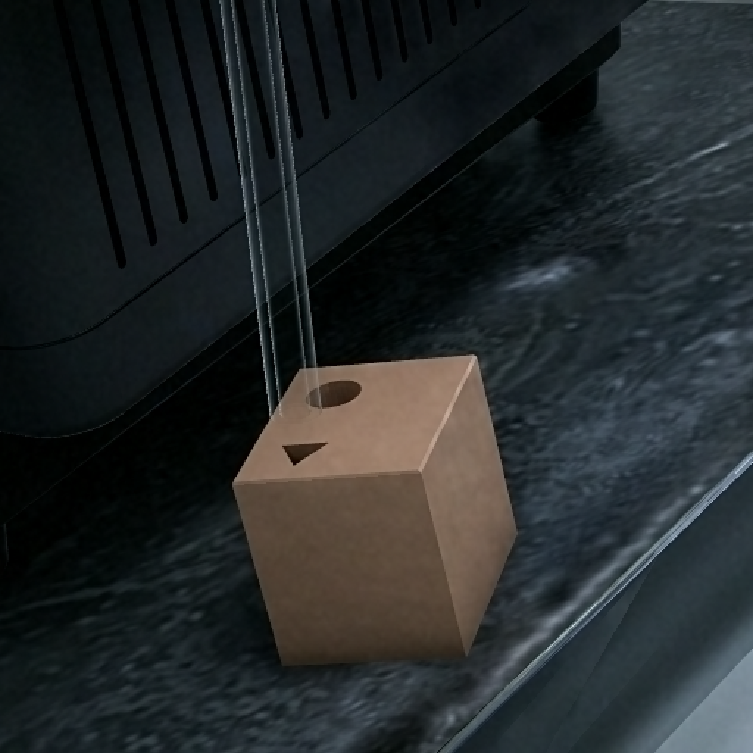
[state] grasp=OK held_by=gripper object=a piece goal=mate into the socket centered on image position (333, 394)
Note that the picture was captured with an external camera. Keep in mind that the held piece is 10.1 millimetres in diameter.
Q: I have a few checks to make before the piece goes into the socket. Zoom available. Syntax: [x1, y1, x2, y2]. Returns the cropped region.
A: [140, 210, 370, 440]
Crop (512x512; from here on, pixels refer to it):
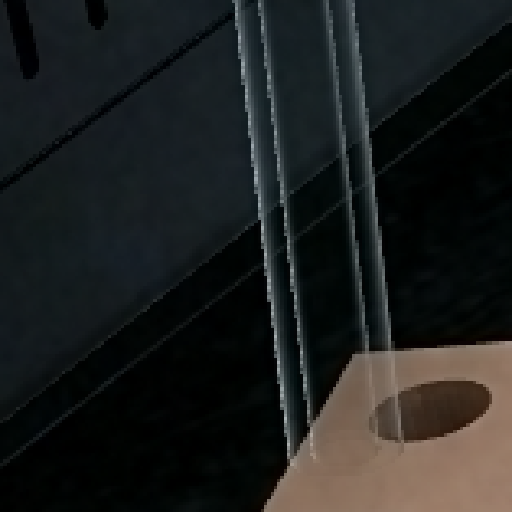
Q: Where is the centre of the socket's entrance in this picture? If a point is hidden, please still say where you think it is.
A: [429, 410]
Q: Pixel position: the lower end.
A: [346, 453]
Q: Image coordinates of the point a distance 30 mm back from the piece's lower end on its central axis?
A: [309, 133]
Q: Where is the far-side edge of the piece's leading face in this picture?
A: [340, 431]
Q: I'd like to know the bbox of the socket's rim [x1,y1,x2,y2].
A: [368, 379, 491, 441]
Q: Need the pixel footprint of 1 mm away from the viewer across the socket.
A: 4.9
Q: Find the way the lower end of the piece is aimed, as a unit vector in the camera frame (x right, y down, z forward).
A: [0.10, 0.92, 0.39]
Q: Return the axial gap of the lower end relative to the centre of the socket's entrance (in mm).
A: 0.8 mm
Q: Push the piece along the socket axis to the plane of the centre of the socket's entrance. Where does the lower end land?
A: [348, 461]
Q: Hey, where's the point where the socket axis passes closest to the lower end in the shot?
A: [427, 402]
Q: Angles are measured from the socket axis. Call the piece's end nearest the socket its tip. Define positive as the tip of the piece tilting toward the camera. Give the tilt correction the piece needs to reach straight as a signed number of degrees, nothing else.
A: -2
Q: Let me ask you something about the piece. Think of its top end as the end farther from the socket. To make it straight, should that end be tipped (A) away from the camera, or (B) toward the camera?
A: B
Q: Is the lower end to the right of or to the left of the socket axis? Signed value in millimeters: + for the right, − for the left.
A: -8.1
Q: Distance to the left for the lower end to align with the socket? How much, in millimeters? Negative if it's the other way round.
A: -8.1
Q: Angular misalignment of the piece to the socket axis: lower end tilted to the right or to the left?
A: Left
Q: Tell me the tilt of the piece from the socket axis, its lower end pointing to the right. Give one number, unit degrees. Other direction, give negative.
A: -7
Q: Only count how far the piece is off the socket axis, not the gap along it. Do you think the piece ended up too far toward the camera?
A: Yes
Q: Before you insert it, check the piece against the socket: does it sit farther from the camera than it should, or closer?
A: Closer
